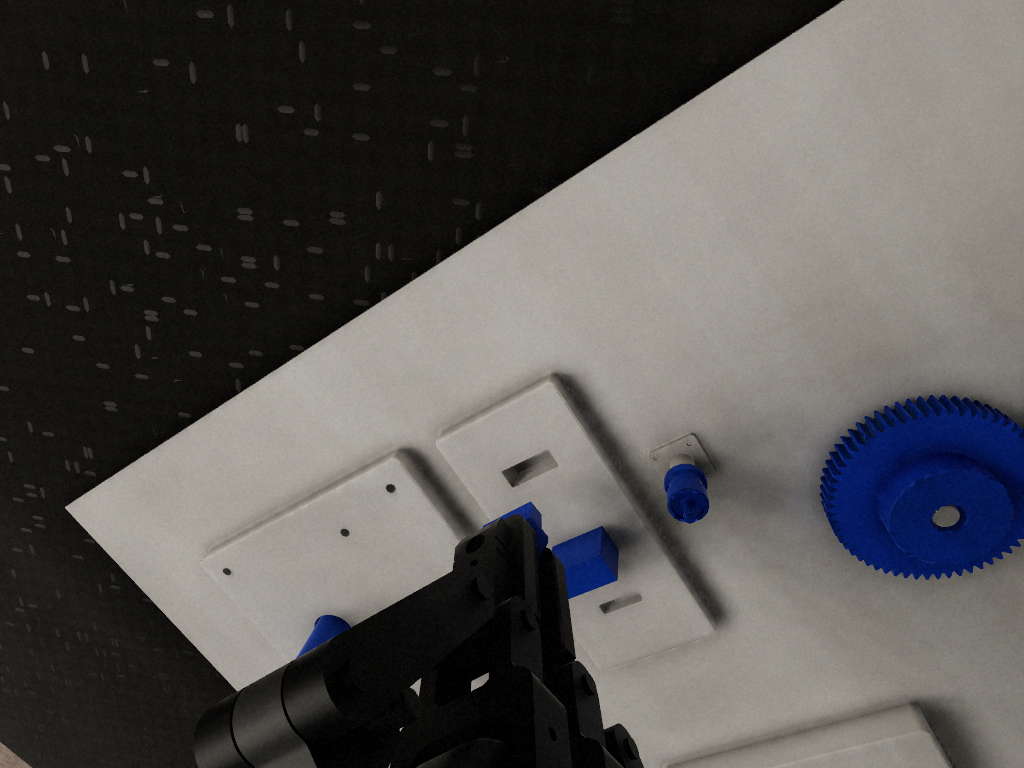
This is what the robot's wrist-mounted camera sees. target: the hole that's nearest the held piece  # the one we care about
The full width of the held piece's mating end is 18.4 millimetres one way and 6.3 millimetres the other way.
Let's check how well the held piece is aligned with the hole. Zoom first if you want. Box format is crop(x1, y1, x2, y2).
crop(470, 430, 600, 560)
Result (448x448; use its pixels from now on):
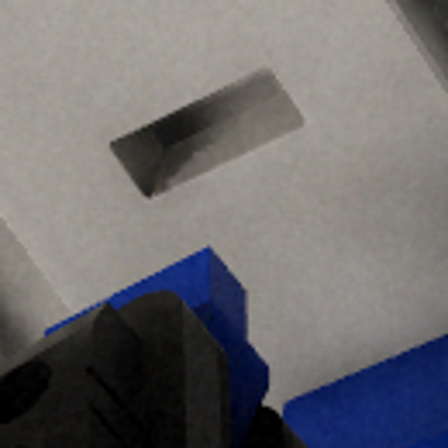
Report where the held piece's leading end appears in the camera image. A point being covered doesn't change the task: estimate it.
(144, 311)
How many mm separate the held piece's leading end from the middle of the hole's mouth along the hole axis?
24 mm
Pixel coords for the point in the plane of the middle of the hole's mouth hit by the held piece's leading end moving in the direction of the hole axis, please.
(186, 171)
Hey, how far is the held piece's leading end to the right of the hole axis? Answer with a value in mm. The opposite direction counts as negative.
-1
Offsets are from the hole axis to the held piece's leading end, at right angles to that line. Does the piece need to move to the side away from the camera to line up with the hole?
No
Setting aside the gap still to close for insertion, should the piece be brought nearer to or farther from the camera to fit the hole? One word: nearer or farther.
nearer
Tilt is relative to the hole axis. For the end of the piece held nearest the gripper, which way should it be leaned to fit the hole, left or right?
left
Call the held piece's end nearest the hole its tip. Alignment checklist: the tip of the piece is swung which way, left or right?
left
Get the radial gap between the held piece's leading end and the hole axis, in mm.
5
